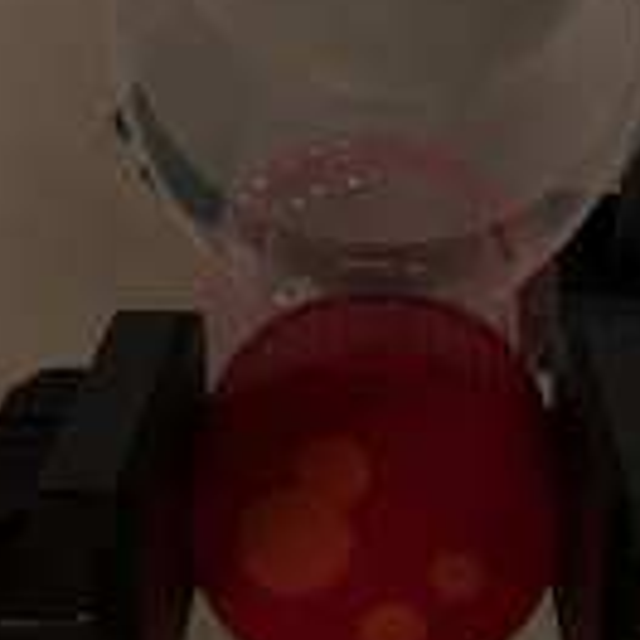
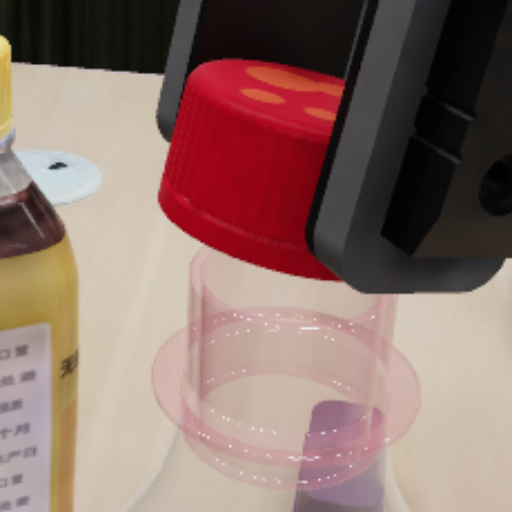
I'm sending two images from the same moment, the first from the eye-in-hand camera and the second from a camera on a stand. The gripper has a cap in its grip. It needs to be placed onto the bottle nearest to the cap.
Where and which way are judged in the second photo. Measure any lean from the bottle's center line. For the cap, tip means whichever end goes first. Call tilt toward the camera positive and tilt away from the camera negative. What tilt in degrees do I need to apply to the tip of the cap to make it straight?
-7.2°

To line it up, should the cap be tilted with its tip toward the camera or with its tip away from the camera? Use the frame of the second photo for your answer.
Tilt it 7.2° with its tip away from the camera.

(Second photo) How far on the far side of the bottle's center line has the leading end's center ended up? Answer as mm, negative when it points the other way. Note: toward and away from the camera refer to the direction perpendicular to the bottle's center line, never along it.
-1.2

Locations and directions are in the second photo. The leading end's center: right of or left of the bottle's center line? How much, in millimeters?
1.9 mm left

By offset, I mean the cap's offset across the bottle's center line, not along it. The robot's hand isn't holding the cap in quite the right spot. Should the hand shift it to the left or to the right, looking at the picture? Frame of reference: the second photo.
It should shift it to the right.
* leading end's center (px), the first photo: (376, 452)
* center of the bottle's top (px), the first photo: (377, 385)
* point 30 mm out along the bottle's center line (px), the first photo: (381, 615)
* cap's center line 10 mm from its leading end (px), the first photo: (376, 503)
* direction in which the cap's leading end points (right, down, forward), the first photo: [-0.02, -0.28, 0.96]
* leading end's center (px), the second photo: (281, 225)
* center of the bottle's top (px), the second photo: (293, 272)
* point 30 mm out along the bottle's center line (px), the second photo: (317, 29)
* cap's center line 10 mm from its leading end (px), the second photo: (303, 145)
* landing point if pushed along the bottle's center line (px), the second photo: (276, 275)
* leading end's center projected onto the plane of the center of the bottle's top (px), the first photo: (376, 407)

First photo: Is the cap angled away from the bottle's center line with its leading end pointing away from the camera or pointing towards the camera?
away

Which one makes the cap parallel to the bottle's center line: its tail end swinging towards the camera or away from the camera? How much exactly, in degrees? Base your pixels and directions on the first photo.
12.0 deg away

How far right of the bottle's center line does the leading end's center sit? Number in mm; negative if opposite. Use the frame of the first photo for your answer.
-0.2
